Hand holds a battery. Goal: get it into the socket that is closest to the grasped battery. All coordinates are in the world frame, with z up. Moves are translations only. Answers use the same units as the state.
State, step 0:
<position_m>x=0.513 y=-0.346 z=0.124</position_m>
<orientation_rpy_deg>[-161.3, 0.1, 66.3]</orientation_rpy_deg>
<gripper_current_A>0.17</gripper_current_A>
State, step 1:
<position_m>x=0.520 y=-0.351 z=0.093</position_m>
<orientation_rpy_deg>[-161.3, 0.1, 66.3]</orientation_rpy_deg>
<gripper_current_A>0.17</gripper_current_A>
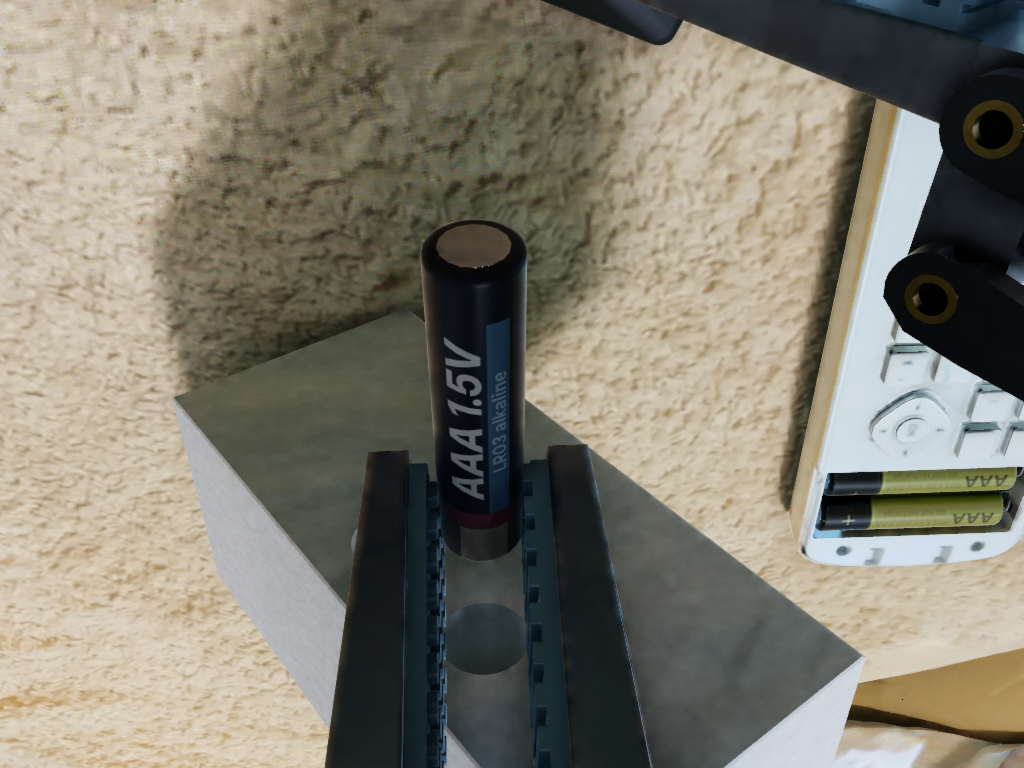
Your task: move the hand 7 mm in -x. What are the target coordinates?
x=0.513 y=-0.351 z=0.093
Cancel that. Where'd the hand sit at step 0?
x=0.513 y=-0.346 z=0.124
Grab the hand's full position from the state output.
x=0.520 y=-0.351 z=0.093
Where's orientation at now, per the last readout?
[-161.3, 0.1, 66.3]
